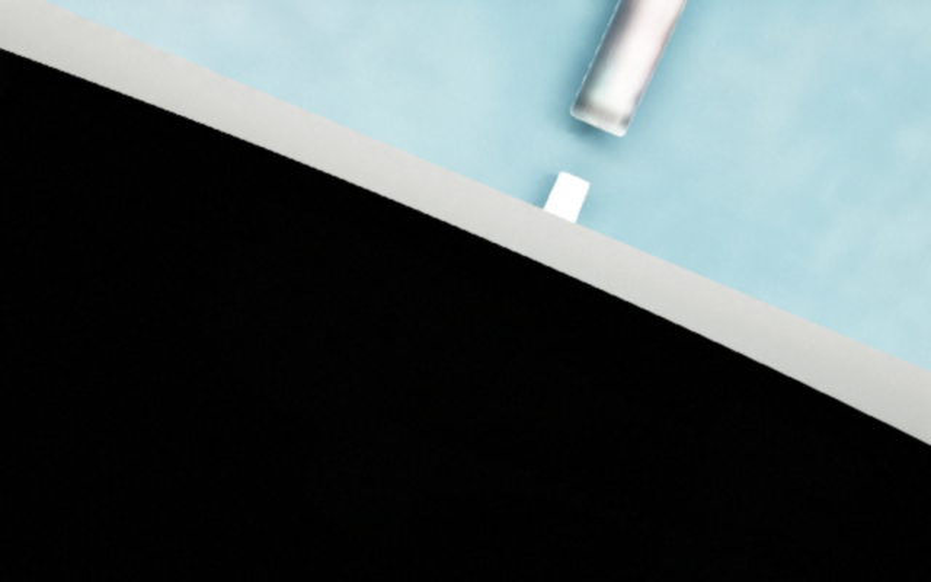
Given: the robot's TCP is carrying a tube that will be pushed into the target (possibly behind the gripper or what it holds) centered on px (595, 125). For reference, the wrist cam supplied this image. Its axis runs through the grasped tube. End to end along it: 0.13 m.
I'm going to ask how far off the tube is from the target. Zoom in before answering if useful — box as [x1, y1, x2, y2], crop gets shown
[500, 80, 650, 230]
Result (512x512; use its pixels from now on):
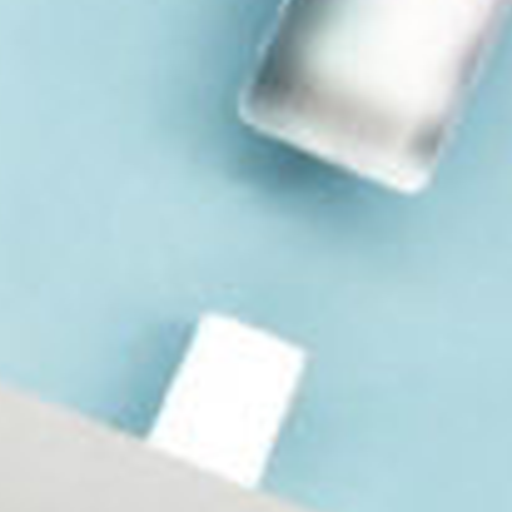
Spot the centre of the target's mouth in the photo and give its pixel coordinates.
(325, 155)
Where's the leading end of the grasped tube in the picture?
(255, 333)
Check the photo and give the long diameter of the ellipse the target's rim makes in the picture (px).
171
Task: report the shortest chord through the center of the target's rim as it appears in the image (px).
6
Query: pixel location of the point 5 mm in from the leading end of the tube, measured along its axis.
(220, 416)
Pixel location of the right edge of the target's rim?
(404, 191)
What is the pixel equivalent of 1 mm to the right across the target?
18.5
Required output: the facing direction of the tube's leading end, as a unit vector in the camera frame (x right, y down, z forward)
[0.38, -0.92, -0.09]
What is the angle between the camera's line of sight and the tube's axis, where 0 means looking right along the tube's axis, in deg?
86
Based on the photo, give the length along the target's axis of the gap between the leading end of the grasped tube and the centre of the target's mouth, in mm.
10
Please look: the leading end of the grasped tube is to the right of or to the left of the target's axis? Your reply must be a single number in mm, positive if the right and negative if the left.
1
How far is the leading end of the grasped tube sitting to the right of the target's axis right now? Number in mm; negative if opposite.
1
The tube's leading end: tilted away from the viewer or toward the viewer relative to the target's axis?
away
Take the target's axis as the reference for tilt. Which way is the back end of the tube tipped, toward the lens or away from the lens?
Toward the lens
